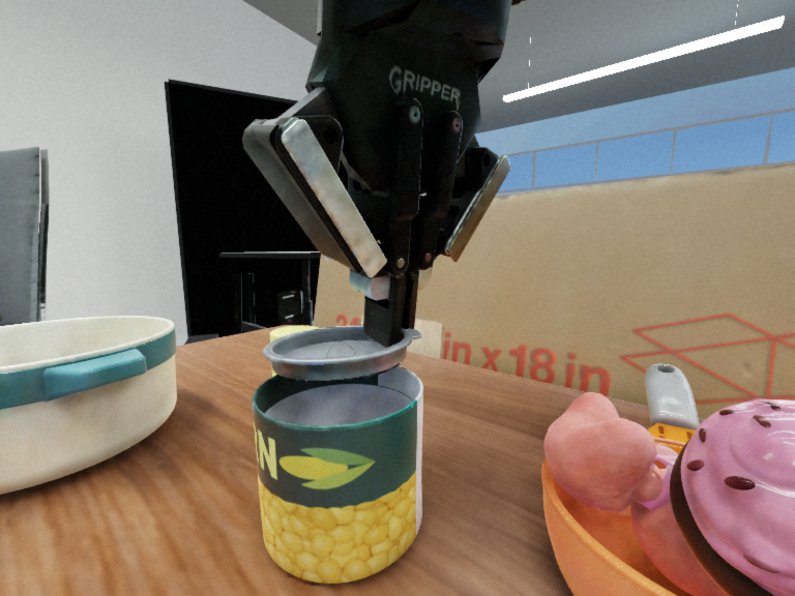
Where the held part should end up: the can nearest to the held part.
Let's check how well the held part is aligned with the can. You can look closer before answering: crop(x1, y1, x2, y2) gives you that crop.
crop(170, 160, 520, 510)
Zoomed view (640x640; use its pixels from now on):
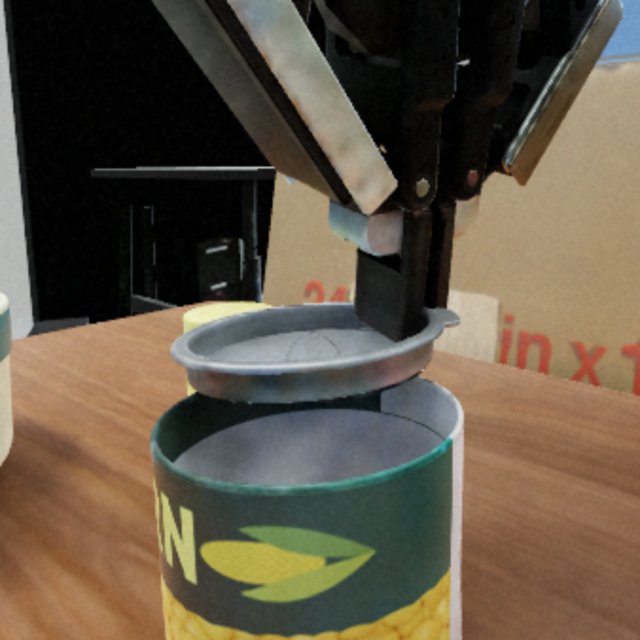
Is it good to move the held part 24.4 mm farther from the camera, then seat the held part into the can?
Not yet. That move goes the wrong way. Shift the held part 24.4 mm closer to the camera. Then guide it straight in.
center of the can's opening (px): (313, 413)
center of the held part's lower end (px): (313, 363)
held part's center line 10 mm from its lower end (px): (311, 325)
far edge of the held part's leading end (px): (312, 333)
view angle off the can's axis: 68 deg
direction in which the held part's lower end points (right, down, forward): [0.03, 0.99, 0.13]
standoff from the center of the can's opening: 3.1 mm
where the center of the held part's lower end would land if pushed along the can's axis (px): (314, 375)
